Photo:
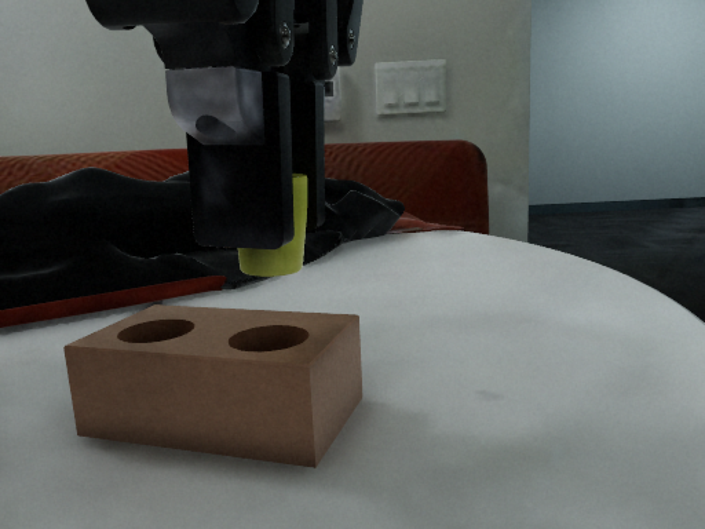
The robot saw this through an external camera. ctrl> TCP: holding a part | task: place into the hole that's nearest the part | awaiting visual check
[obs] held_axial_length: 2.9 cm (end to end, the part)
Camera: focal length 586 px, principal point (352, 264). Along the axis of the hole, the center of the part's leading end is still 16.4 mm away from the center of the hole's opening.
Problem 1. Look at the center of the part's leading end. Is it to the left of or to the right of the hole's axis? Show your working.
Lower end at (271, 269), hole at (268, 337)
Gap along the axis ≈ 16.4 mm
Pushed straight in, it lands at (276, 331)
Its miss has a component of 7.7 px right
Scale that way ≈ 3.95 px/mm
Offset = 7.7 / 3.95 = 1.9 mm
=> Right
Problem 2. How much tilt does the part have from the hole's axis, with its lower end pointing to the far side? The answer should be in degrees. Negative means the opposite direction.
1
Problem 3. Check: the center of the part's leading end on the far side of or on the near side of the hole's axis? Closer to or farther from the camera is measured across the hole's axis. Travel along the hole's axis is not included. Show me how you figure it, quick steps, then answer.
Lower end at (271, 269), hole at (268, 337)
Gap along the axis ≈ 16.4 mm
Pushed straight in, it lands at (276, 331)
Its miss has a component of 5.6 px to the far side
Scale that way ≈ 1.24 px/mm
Offset = 5.6 / 1.24 = 4.5 mm
=> Far side
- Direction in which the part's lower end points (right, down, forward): [-0.01, 0.97, 0.23]
